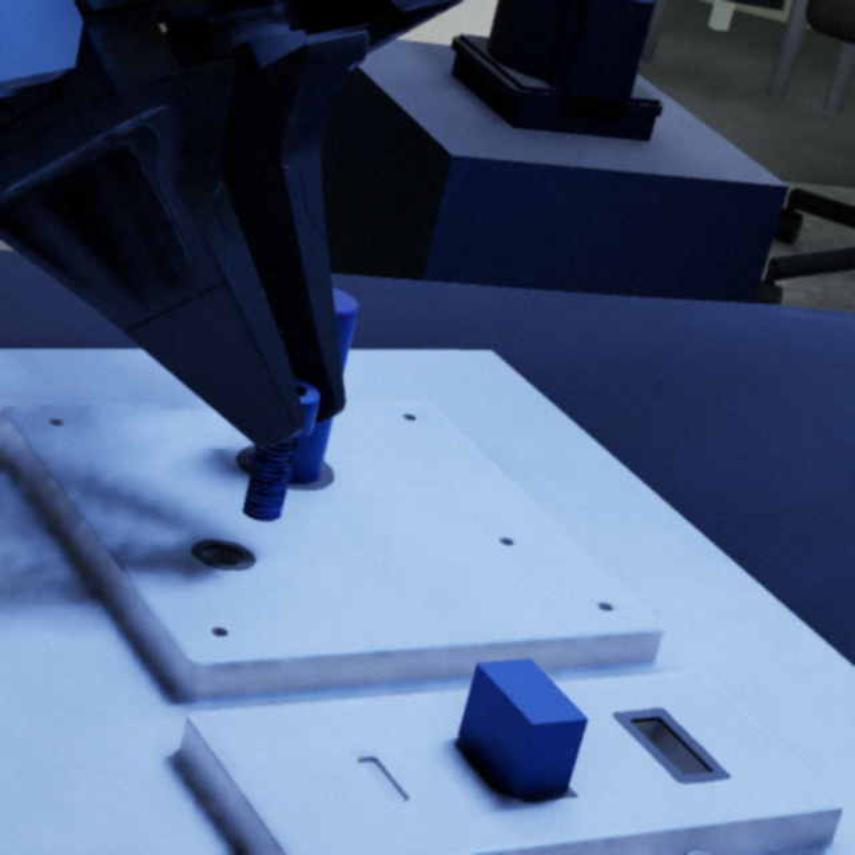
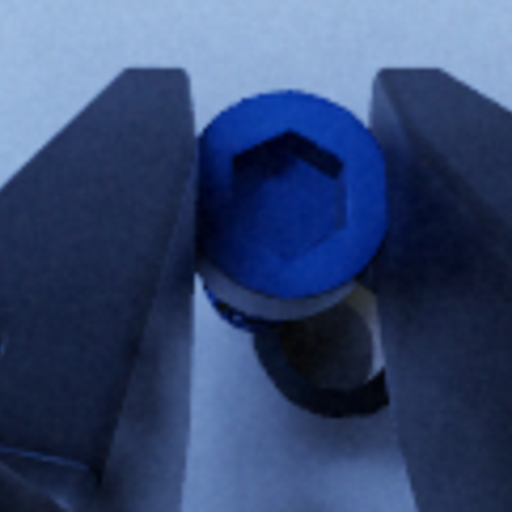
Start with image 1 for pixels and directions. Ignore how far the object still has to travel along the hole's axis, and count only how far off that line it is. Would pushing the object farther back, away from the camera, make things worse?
Yes

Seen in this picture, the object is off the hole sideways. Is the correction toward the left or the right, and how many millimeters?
Toward the left, 5.8 mm
